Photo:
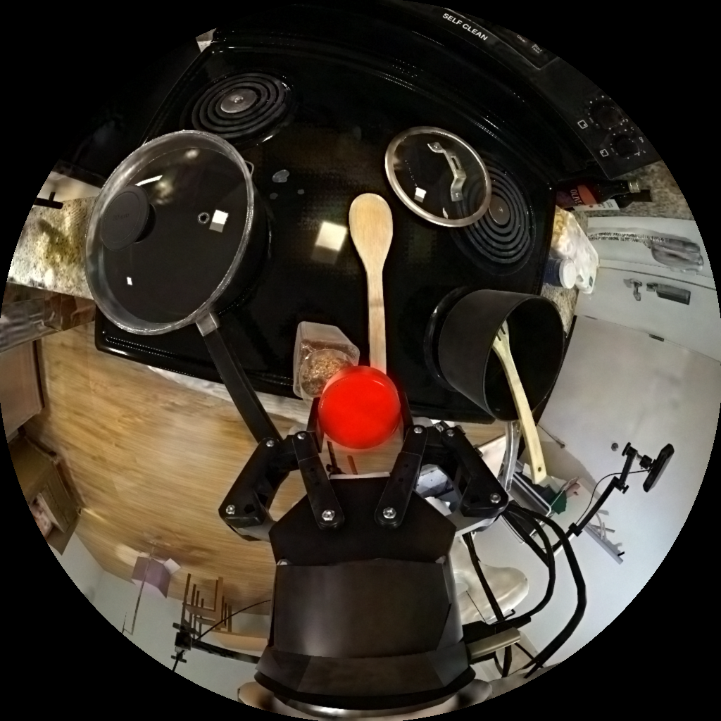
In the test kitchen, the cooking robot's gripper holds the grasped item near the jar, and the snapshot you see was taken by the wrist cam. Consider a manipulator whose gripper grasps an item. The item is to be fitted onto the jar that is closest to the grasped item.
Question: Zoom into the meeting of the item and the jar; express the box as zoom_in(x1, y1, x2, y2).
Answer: zoom_in(250, 310, 450, 510)
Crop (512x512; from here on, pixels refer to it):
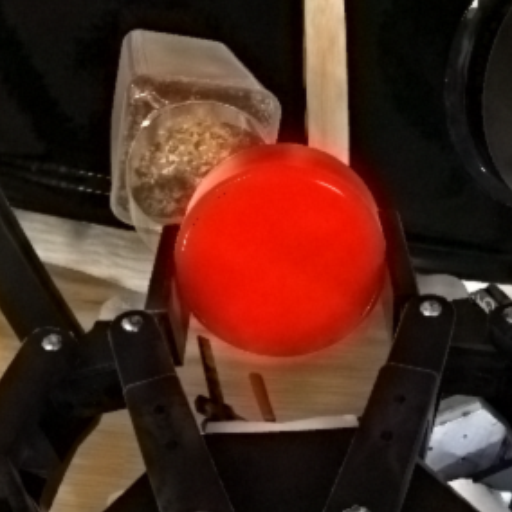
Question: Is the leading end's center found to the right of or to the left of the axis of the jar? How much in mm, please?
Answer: right, 15.7 mm
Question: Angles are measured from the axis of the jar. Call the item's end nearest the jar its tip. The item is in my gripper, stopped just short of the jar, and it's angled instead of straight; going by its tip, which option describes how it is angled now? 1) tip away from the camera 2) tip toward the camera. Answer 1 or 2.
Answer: 1
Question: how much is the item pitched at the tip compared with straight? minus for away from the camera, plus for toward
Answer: -10.1°
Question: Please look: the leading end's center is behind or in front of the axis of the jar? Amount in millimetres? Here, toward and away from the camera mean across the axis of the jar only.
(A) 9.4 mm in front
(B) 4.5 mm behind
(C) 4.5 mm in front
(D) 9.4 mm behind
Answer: D
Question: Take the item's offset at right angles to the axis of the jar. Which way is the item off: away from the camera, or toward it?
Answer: away
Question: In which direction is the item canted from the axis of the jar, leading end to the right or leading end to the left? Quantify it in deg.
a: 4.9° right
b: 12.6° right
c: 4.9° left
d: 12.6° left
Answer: b
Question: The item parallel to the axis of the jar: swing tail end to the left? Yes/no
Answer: no
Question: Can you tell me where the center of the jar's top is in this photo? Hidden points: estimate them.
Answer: (208, 198)
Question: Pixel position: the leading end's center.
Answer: (282, 238)
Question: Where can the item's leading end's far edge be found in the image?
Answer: (313, 319)
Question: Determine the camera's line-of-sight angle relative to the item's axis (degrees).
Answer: 22.7°
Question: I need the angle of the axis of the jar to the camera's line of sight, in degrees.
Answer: 24.8°
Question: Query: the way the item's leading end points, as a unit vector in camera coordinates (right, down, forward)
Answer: [0.03, -0.22, 0.97]
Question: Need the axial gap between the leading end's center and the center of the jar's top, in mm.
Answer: 25.2 mm
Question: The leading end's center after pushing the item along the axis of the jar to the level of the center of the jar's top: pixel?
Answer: (263, 202)
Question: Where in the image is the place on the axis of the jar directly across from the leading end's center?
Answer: (220, 233)
